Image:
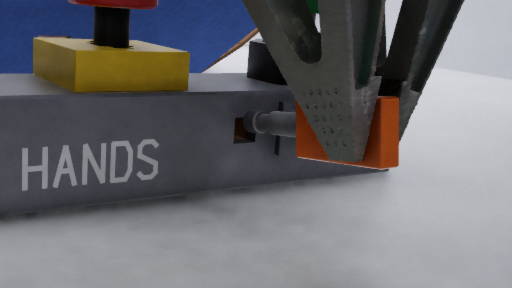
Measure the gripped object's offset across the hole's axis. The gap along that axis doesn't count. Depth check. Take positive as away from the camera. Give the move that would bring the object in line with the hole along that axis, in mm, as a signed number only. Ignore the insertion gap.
+1.7
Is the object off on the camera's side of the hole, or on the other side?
the camera's side
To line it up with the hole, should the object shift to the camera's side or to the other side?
the other side
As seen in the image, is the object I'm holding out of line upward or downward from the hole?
upward
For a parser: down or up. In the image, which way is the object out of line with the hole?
up
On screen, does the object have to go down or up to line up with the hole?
Down
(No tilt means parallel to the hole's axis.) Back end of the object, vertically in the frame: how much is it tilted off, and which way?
8°, up
